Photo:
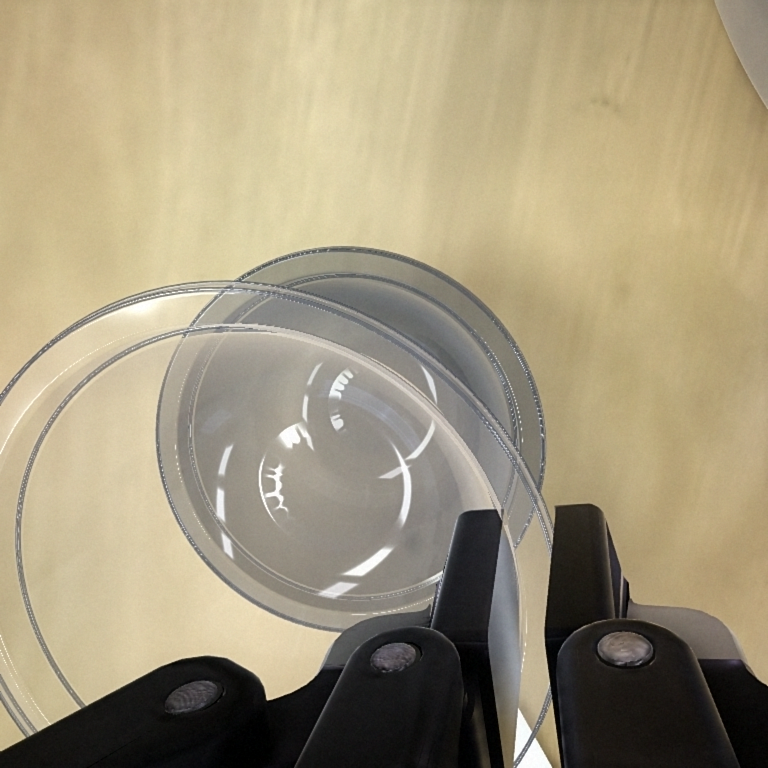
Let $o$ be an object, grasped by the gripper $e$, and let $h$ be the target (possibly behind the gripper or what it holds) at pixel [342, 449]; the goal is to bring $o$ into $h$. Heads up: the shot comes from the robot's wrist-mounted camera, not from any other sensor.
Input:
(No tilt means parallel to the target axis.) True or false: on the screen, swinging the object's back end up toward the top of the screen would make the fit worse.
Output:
False

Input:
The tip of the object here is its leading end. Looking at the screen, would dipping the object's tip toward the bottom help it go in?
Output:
Yes

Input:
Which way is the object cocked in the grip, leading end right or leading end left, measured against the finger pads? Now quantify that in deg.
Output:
0°

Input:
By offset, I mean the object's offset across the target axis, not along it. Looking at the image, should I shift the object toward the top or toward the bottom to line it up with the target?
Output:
Shift it toward the top of the image.

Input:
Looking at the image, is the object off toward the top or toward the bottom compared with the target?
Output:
It's off toward the bottom of the image.

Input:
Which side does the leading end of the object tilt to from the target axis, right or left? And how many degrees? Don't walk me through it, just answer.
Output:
3° right

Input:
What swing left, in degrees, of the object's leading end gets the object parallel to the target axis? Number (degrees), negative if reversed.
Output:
3
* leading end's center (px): [327, 485]
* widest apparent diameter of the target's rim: 350 px
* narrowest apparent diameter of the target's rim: 332 px
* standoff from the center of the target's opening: 21.4 mm
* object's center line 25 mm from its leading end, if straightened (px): [299, 524]
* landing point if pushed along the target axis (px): [346, 459]
